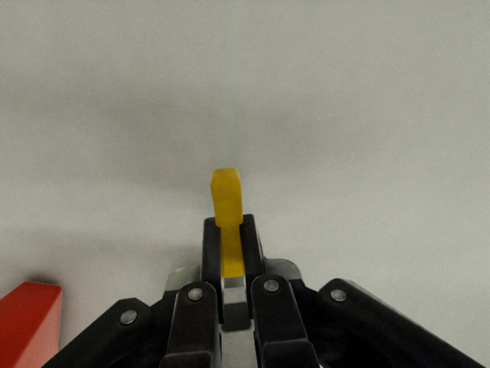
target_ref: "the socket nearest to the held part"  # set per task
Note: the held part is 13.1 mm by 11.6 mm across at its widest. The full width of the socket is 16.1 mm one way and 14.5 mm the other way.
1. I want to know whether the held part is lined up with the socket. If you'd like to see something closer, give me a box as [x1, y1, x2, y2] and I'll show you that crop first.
[70, 120, 310, 360]
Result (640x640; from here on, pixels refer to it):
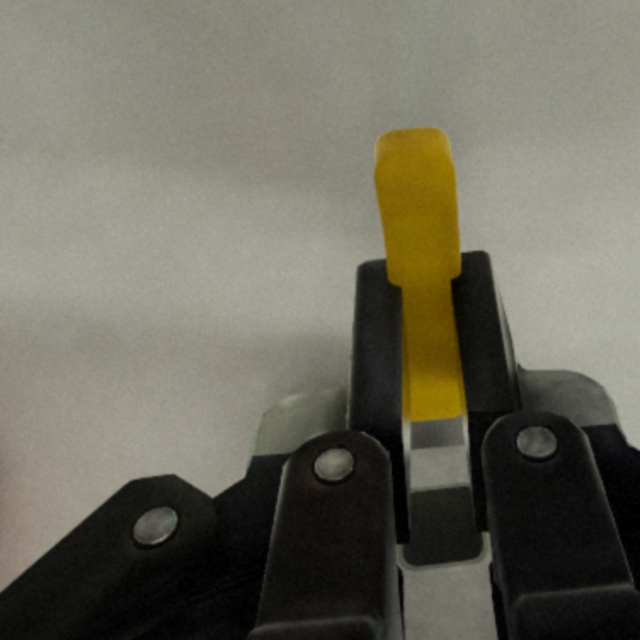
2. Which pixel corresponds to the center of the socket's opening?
x=441, y=524
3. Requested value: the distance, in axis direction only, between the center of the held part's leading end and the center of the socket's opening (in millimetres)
24.9 mm
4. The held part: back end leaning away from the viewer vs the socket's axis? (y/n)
no
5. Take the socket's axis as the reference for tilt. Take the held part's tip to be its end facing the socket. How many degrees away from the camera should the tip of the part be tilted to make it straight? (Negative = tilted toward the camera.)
-3°
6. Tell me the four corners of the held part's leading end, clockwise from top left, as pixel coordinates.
x=404, y=377, x=460, y=373, x=464, y=423, x=404, y=428
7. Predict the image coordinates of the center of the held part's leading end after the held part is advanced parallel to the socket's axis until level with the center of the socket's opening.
x=439, y=496
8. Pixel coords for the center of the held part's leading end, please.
x=433, y=399
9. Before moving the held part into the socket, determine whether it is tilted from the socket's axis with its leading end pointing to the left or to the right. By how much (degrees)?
right, 1 degree
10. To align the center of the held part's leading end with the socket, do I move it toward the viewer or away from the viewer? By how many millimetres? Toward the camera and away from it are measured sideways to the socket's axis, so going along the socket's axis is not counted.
toward, 6.2 mm
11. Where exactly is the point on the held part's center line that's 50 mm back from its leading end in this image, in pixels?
x=411, y=155
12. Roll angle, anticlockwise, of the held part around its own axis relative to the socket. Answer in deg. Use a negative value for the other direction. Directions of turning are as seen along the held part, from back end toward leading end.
-2
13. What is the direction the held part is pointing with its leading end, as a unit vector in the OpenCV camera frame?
[0.04, 0.84, 0.54]
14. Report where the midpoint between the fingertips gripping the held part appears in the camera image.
x=425, y=305
